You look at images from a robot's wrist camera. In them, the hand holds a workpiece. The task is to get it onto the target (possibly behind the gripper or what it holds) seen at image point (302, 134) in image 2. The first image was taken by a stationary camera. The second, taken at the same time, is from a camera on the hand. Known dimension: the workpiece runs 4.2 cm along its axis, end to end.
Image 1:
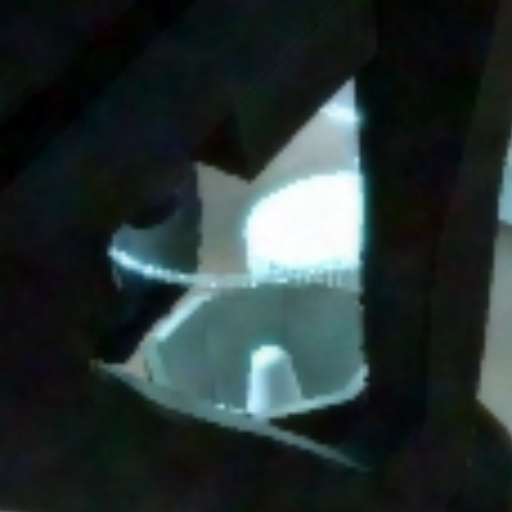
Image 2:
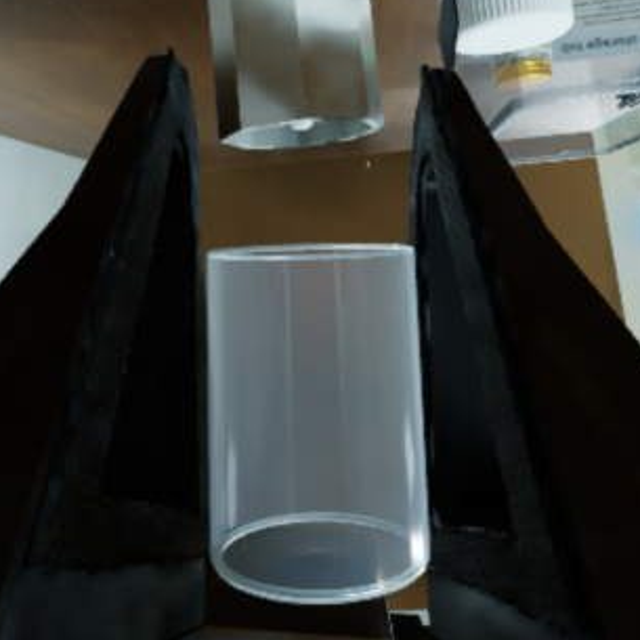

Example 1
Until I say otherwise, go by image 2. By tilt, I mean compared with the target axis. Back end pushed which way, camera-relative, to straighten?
Away from the camera.
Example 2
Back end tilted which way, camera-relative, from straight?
Toward the camera.
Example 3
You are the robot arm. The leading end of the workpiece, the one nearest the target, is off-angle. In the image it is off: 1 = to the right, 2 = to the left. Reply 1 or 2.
1
